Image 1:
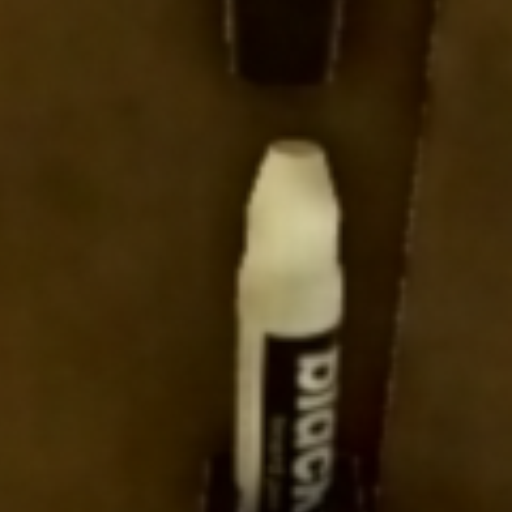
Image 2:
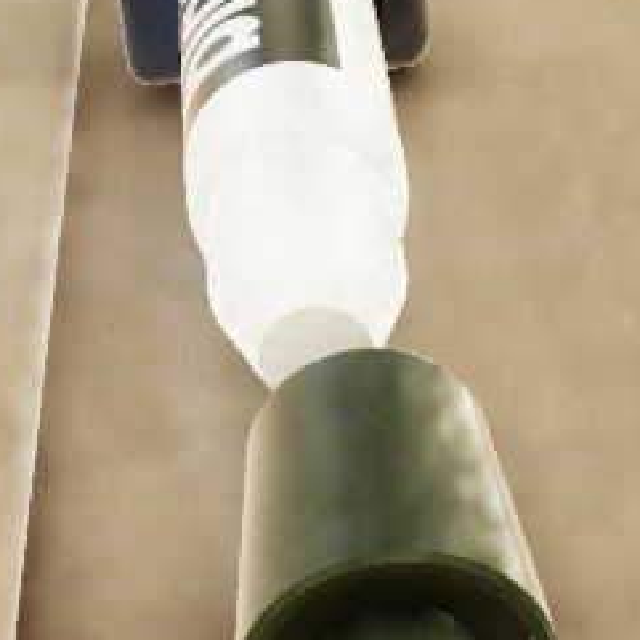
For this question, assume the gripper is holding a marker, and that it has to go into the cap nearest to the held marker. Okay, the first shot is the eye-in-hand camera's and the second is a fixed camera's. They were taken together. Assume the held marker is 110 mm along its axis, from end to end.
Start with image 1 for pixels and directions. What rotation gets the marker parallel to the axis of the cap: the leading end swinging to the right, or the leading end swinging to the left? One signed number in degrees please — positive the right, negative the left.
0.3
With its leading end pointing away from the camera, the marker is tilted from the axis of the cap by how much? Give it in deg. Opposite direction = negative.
-0.5
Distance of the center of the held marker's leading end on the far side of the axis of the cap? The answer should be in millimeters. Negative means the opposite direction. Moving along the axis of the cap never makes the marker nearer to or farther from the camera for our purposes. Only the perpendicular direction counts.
0.3
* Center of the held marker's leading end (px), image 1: (295, 148)
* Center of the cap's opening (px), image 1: (281, 73)
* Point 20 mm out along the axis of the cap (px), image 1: (276, 200)
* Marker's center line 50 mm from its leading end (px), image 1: (284, 418)
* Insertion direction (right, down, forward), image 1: [0.08, -0.88, -0.48]
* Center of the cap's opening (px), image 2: (367, 447)
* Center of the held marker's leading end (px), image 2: (316, 357)
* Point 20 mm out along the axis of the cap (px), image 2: (346, 286)
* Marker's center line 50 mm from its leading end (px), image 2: (281, 51)
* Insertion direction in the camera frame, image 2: [0.10, 0.62, -0.77]
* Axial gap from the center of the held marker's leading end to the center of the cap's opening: 11.5 mm
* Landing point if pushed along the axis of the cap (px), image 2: (326, 454)
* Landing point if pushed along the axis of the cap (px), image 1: (299, 73)
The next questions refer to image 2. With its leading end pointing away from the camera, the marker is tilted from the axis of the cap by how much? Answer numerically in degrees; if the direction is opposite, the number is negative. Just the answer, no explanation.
-0.4
